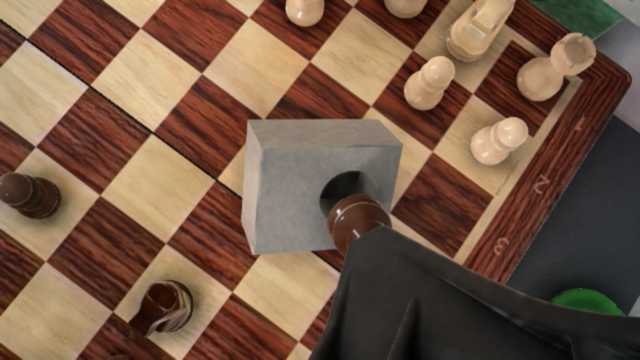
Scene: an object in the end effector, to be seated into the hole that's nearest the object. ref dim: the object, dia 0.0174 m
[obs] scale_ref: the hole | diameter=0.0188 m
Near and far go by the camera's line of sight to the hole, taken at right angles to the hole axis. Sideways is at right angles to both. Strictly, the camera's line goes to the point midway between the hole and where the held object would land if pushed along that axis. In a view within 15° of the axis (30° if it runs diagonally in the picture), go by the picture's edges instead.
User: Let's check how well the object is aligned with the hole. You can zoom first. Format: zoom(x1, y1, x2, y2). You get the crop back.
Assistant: zoom(270, 150, 400, 280)
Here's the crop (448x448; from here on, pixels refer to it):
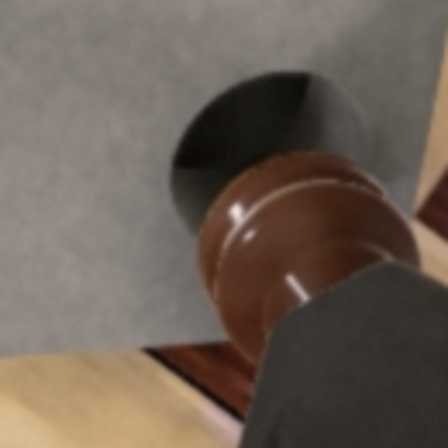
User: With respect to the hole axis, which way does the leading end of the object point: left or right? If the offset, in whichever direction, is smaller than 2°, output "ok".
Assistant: ok
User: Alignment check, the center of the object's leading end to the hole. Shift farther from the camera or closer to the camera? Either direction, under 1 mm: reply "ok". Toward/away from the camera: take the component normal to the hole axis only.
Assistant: ok
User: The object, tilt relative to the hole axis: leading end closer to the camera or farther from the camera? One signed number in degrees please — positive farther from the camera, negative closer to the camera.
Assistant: 6
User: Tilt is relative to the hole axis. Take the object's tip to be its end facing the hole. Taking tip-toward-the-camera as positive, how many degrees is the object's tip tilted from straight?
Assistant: -6 degrees
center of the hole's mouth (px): (272, 166)
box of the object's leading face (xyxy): [196, 151, 393, 333]
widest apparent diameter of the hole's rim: 213 px
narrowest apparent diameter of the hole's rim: 171 px
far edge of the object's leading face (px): (342, 315)
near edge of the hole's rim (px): (223, 91)
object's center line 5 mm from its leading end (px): (313, 272)
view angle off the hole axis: 36°
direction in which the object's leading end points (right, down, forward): [-0.23, -0.39, 0.89]
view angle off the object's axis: 32°
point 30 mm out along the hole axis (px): (401, 360)
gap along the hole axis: 10.5 mm
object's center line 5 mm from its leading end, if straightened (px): (316, 276)
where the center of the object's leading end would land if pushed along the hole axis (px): (255, 182)
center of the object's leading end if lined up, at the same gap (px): (313, 227)
